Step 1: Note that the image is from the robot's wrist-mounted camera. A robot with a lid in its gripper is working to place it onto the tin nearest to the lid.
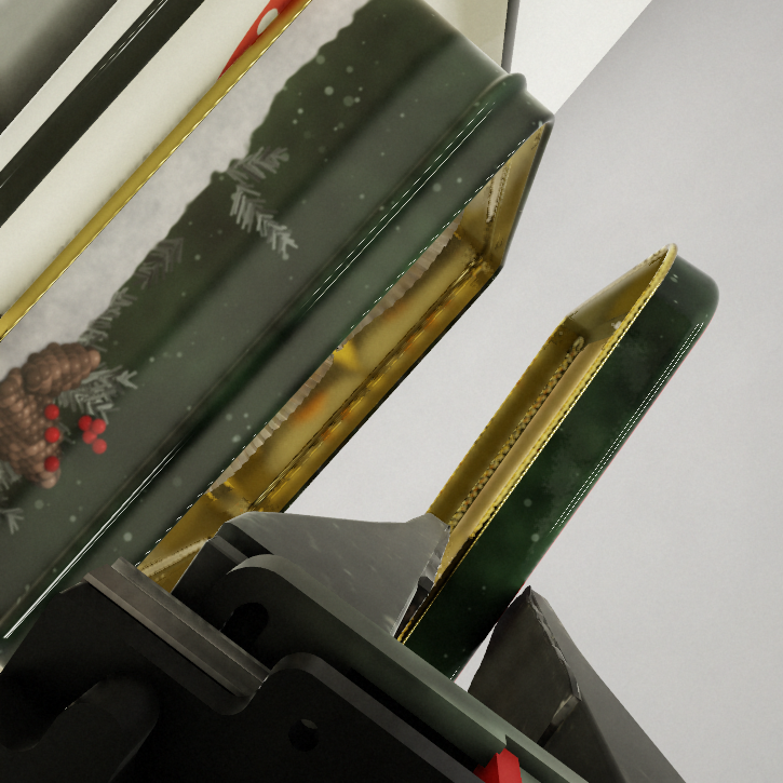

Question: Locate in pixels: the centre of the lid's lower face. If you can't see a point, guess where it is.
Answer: [453, 498]
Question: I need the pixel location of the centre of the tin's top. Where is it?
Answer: [351, 404]
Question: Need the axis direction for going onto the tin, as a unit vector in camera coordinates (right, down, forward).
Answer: [-0.74, -0.67, 0.09]
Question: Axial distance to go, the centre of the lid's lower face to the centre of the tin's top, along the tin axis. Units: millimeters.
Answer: 46.2 mm
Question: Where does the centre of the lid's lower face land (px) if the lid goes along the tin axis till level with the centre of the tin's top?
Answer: [354, 407]
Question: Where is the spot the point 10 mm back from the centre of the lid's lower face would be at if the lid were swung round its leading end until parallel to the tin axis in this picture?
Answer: [474, 518]
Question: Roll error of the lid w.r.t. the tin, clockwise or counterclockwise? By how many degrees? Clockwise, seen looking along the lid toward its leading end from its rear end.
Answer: 2 degrees counterclockwise
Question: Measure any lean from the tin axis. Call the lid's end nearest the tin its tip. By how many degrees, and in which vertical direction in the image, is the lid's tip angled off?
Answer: 7° down
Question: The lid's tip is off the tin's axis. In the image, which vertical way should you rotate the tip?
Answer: Up
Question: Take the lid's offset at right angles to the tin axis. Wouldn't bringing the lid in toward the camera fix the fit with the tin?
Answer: Yes
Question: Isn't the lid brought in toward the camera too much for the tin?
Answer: No
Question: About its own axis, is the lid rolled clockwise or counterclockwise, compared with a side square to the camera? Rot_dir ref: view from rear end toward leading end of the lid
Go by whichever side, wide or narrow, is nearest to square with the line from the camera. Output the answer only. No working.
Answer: Counterclockwise
